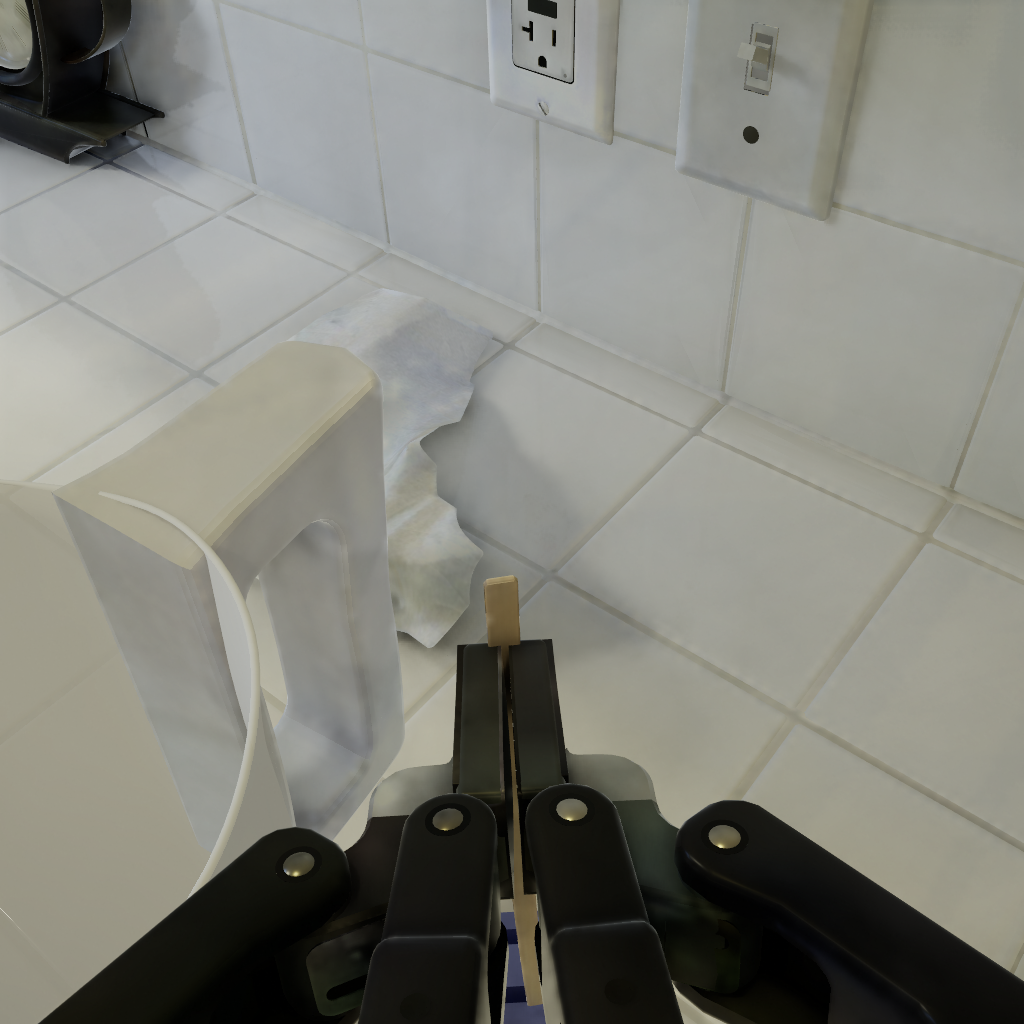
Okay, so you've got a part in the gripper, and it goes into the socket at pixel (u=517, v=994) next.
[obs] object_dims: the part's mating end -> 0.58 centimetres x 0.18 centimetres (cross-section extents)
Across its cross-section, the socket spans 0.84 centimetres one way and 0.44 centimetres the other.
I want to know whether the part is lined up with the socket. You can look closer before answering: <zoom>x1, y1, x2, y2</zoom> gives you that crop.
<zoom>500, 914, 610, 1024</zoom>
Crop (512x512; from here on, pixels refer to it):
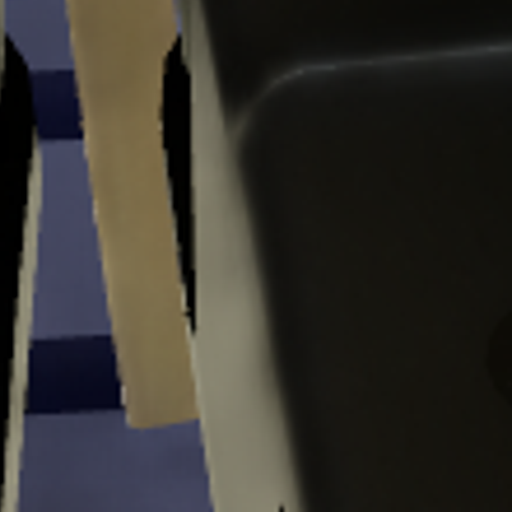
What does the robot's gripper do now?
Roll the part 6 degrees clockwise, as seen from its top. Move the part 5 mm to the left and 5 mm further from the camera. Then push it straight in.
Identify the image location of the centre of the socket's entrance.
(82, 373)
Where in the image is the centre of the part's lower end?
(171, 413)
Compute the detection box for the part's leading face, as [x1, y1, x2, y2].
[126, 395, 216, 430]
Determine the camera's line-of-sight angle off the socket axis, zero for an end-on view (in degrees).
21
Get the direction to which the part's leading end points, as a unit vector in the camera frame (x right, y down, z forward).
[0.05, 0.69, 0.72]
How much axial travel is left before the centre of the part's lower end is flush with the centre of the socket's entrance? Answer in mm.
6 mm
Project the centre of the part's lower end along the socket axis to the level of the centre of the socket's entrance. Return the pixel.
(172, 450)
